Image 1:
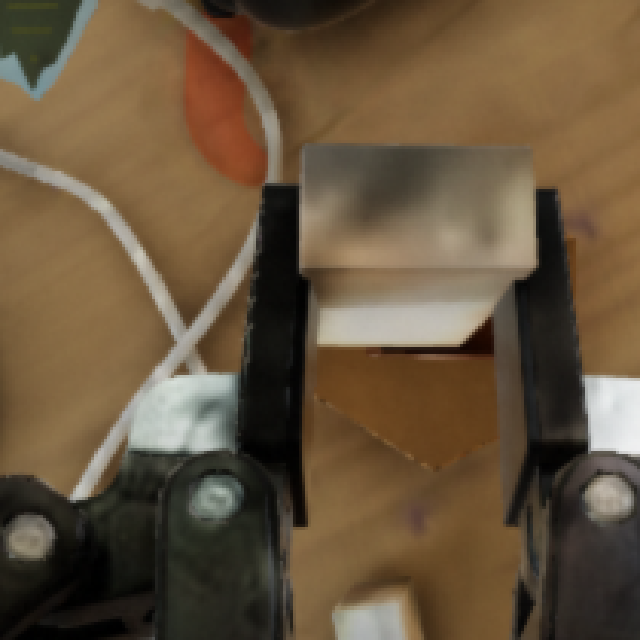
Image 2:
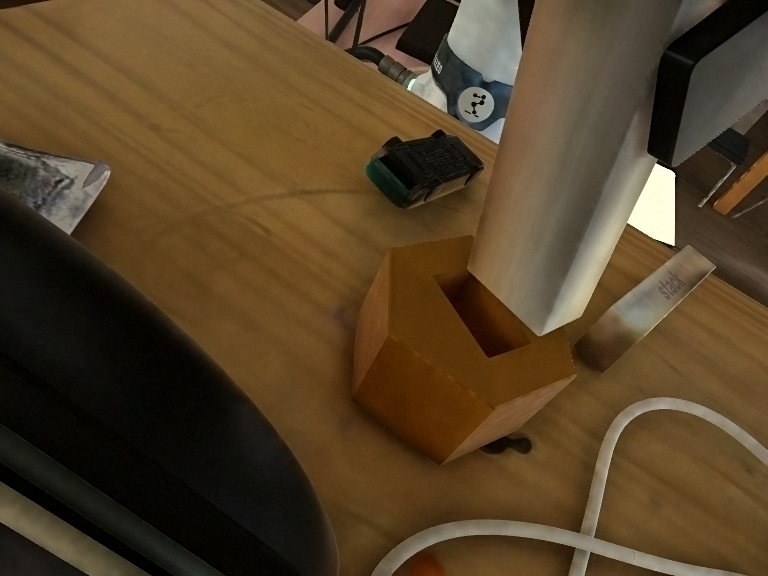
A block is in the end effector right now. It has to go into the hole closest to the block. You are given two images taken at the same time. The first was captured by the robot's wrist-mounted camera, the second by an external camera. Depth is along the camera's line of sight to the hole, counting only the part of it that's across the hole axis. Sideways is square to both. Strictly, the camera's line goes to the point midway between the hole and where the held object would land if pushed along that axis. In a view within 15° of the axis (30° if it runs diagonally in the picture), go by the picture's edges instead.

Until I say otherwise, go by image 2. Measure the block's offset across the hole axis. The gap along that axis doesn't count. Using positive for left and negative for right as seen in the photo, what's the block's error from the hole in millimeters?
-5.6 mm
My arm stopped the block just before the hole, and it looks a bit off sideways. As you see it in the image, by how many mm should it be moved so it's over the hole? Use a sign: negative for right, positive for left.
+5.6 mm
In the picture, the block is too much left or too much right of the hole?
Too much right
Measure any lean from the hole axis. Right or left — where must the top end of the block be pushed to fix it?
It must be pushed to the right.
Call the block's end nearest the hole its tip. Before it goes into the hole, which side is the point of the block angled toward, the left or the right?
It's angled toward the right.
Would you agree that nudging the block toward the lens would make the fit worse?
Yes
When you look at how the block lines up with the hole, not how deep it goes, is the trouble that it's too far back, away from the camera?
No
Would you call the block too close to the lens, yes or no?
Yes
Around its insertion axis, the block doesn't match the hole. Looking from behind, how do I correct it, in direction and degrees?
Clockwise by 2°
